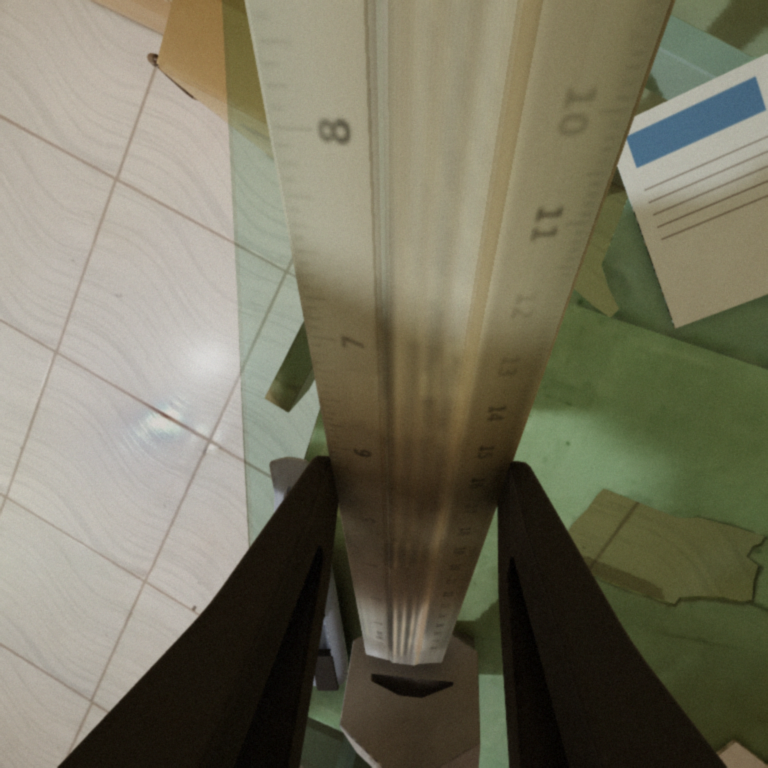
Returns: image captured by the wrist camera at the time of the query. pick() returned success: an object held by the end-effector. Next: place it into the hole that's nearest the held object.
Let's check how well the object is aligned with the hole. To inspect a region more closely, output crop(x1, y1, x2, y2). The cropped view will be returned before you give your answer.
crop(260, 458, 570, 768)
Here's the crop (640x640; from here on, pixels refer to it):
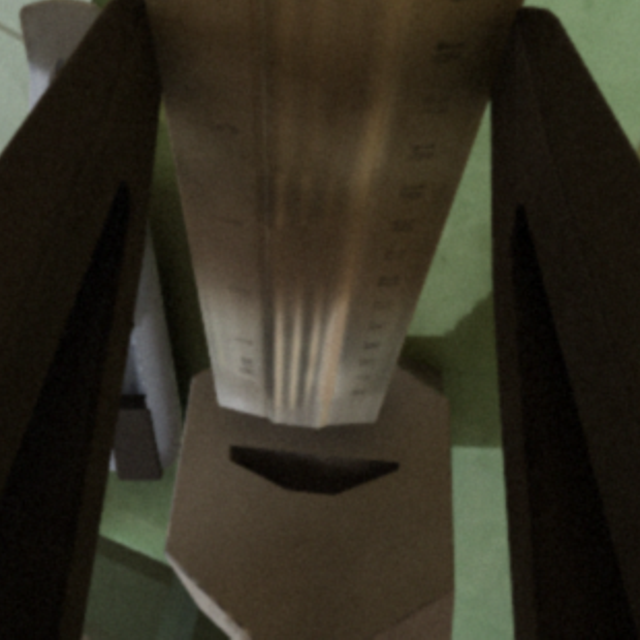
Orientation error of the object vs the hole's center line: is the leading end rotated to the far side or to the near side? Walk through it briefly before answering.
If it were straight, the object would be seen about 19° from end-on
It's seen about 11° from end-on
Its back end leans 19 - 11 = 8° to the near side, so its leading end points to the far side
Answer: Far side
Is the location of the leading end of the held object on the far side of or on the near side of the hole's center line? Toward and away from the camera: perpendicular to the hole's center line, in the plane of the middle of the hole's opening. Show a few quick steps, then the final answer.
Leading end at (296, 417), hole at (311, 473)
Gap along the axis ≈ 16.0 mm
Pushed straight in, it lands at (303, 444)
Its miss has a component of 29.8 px to the far side
Scale that way ≈ 5.41 px/mm
Offset = 29.8 / 5.41 = 5.5 mm
Answer: Far side
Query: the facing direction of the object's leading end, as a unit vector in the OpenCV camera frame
[0.02, 0.67, 0.74]
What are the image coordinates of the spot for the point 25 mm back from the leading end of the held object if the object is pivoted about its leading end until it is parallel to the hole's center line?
(284, 367)
